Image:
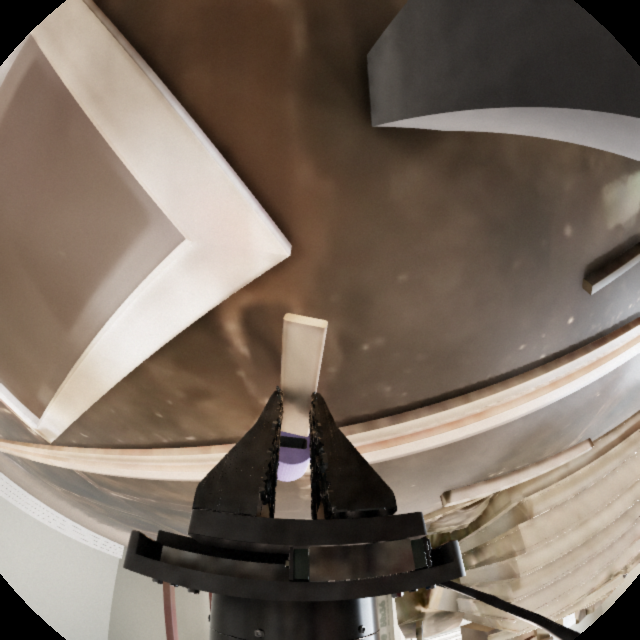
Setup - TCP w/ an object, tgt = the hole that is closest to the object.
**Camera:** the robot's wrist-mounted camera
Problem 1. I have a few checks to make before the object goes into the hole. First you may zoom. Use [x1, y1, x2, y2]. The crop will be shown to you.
[250, 340, 380, 470]
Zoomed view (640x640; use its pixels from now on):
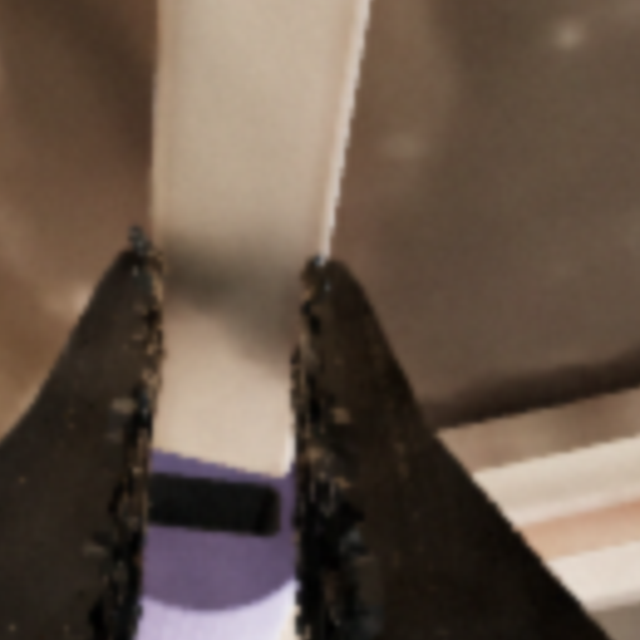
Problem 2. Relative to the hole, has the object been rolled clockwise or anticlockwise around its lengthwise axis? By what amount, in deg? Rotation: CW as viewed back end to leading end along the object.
11° clockwise
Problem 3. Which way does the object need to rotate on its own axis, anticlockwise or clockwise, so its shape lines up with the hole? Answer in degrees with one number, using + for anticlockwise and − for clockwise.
11
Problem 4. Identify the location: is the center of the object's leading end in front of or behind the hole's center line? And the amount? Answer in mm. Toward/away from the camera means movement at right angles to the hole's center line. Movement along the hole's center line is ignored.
3 mm in front
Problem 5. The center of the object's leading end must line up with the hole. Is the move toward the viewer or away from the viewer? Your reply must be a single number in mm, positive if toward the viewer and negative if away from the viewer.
-3
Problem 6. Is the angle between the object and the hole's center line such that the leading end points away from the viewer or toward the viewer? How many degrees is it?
0°
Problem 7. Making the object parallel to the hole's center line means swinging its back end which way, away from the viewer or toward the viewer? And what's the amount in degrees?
0°
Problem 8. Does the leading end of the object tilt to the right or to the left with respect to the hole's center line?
right
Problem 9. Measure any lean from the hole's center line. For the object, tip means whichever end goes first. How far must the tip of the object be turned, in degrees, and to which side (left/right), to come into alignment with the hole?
5 degrees, left
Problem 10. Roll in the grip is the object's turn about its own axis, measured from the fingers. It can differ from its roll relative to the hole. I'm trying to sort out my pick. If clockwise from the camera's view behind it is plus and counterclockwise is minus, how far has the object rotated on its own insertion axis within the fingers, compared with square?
12°
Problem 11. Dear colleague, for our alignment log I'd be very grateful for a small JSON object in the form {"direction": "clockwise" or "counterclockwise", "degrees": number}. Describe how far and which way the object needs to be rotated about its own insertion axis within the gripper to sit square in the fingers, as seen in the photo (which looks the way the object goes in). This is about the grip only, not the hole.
{"direction": "counterclockwise", "degrees": 12}
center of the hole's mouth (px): [200, 503]
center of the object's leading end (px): [219, 444]
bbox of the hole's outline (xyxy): [123, 470, 275, 536]
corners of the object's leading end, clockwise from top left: [154, 409], [296, 442], [287, 478], [142, 445]
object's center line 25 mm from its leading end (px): [231, 321]
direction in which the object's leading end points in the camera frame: [-0.12, 0.82, 0.56]
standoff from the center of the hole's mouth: 20 mm
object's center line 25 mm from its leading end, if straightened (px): [251, 327]
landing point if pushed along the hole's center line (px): [199, 521]
